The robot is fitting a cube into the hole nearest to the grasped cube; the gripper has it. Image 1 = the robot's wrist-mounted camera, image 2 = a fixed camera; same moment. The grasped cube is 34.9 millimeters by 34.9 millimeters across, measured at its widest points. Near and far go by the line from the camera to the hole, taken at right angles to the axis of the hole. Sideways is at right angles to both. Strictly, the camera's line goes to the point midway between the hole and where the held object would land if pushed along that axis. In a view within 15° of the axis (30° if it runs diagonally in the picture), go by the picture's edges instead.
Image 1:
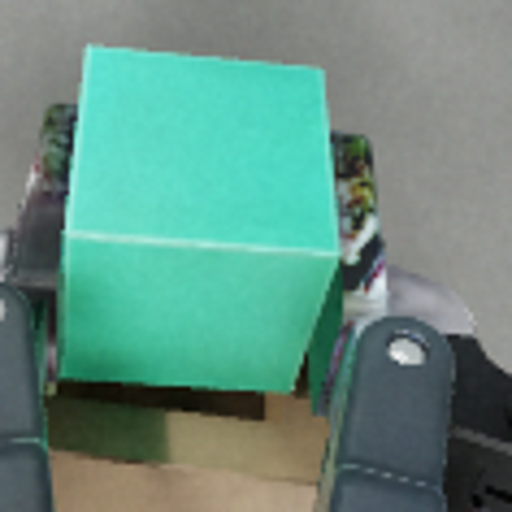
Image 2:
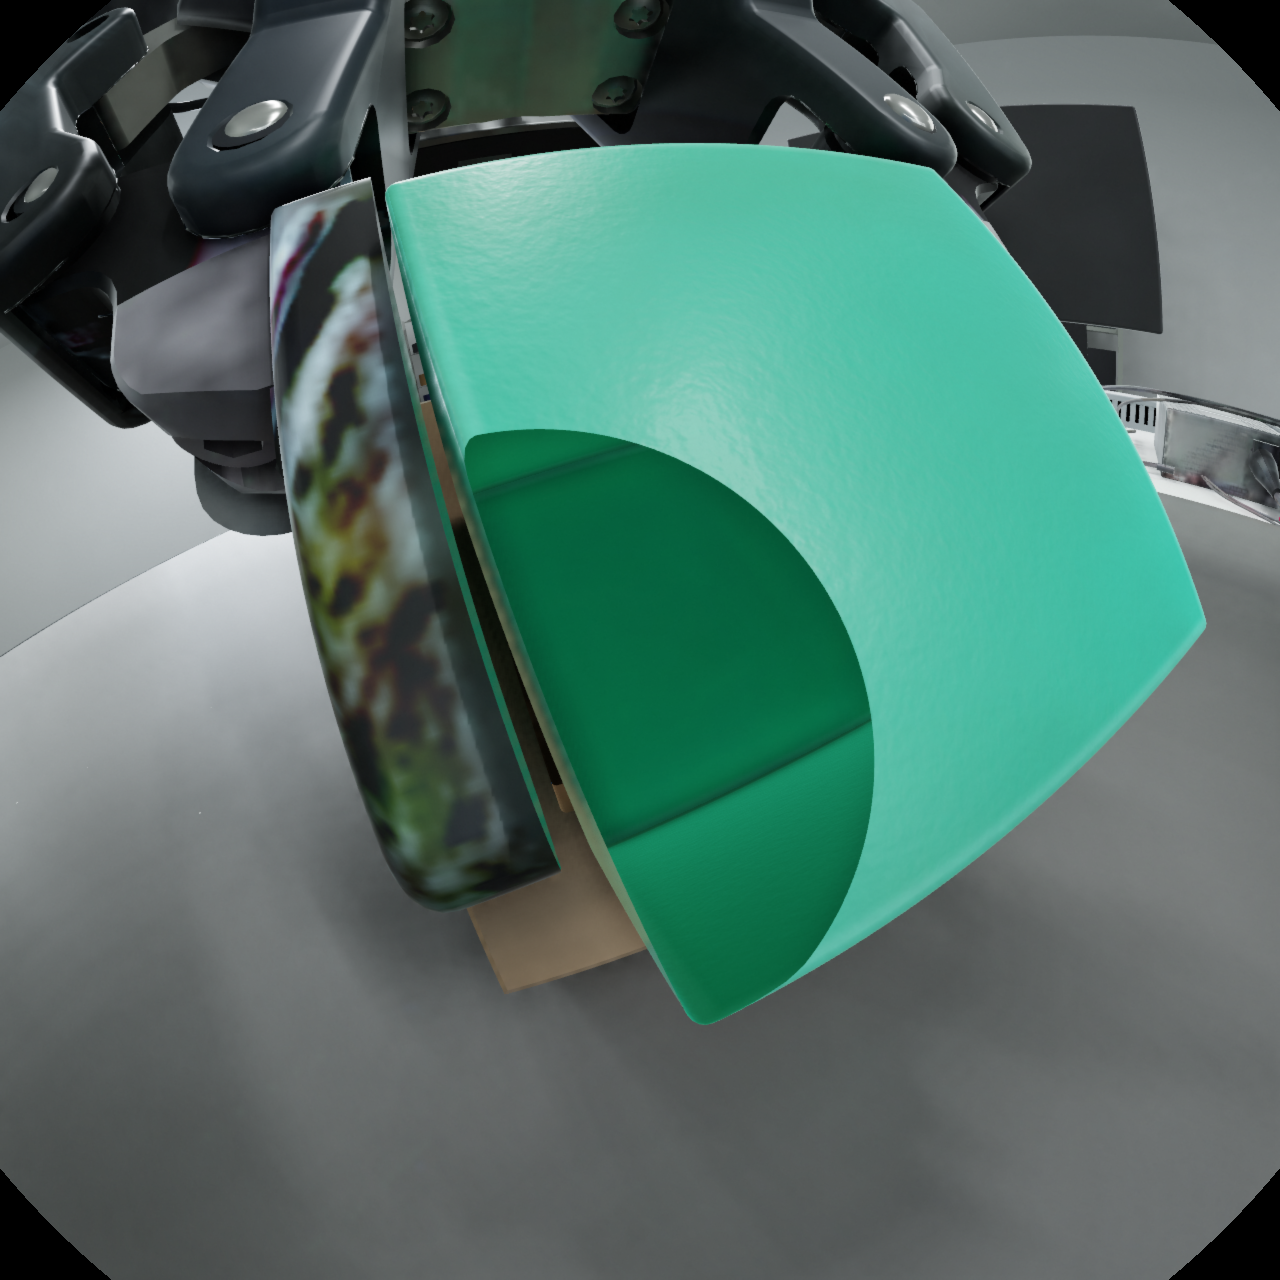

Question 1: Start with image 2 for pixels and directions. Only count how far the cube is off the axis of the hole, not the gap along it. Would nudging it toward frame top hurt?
No
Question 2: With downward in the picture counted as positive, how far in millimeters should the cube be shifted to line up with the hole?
-2.0 mm
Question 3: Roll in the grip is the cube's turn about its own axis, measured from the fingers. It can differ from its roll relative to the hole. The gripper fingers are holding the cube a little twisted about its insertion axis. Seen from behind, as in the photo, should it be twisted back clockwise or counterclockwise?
Clockwise
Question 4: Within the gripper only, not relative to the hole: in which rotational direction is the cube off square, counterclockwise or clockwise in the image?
Counterclockwise
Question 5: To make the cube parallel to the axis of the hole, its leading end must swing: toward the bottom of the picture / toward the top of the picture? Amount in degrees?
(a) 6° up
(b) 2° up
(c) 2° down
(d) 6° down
a
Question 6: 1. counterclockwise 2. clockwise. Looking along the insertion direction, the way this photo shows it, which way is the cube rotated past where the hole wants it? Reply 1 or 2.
1
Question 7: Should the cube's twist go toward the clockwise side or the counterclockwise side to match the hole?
clockwise
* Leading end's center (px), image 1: (179, 291)
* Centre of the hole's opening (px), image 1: (174, 318)
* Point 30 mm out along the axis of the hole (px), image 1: (196, 182)
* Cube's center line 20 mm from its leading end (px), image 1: (193, 212)
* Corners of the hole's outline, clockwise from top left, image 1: (79, 226), (283, 253), (282, 424), (44, 395)
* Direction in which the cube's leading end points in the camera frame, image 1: [-0.13, 0.64, 0.75]
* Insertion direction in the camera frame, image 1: [-0.14, 0.73, 0.67]
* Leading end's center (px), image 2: (694, 602)
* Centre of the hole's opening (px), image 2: (677, 588)
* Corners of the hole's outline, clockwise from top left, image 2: (461, 471), (768, 408), (866, 699), (562, 814)
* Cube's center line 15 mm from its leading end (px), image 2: (749, 545)
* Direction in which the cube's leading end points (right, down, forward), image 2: [-0.17, 0.21, 0.96]
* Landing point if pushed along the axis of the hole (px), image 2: (682, 609)
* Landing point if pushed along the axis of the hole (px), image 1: (176, 308)
